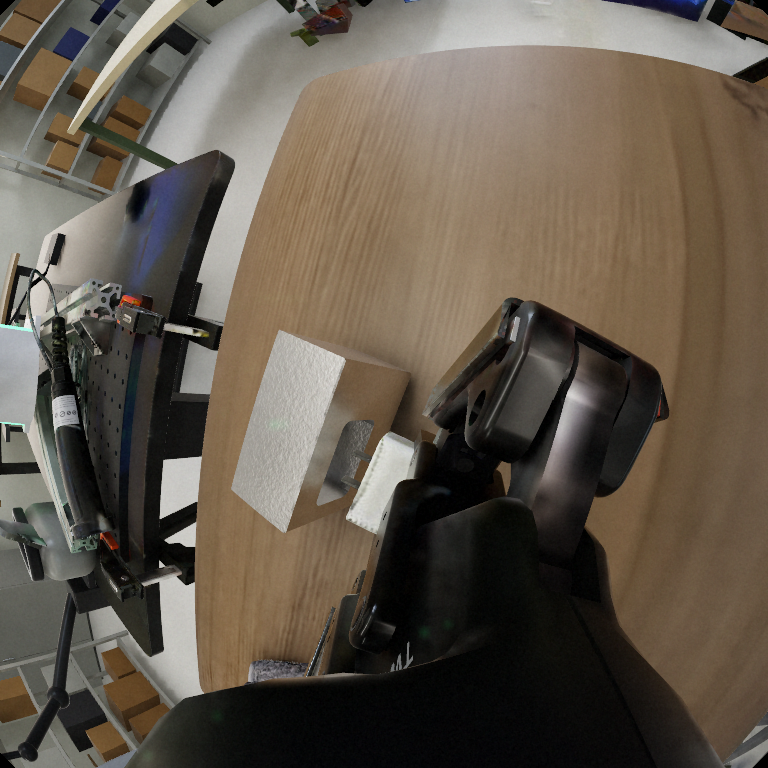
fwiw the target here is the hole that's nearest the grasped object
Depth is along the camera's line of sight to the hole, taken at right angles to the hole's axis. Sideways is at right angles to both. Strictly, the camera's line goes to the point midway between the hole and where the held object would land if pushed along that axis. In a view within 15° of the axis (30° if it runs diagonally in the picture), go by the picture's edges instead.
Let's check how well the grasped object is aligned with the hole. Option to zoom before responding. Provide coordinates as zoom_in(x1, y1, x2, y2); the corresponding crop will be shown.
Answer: zoom_in(250, 390, 420, 560)
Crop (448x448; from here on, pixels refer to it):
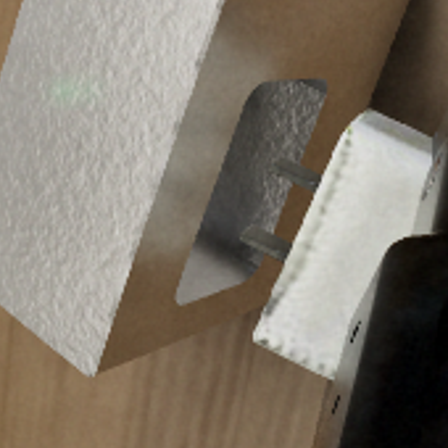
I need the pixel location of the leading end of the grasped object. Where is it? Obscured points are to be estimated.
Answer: (259,197)
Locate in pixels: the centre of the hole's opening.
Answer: (254,190)
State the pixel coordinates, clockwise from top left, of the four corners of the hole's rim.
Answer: (252,81), (334,76), (255,277), (169,310)
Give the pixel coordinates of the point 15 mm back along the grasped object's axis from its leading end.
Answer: (345,239)
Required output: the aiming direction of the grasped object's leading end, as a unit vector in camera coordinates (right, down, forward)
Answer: [-0.90, -0.40, 0.16]
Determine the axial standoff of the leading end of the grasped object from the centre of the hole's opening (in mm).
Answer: 6.0
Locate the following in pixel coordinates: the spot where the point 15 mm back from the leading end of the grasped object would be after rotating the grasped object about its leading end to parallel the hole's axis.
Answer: (337,243)
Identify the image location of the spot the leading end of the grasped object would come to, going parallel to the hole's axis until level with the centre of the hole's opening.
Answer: (230,180)
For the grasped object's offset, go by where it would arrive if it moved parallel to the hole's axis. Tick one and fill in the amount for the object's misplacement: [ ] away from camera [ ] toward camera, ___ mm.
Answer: Toward camera, 9.9 mm
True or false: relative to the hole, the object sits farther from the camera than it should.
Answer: False
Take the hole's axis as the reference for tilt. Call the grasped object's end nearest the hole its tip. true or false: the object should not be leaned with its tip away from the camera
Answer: false
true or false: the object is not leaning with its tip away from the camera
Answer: true
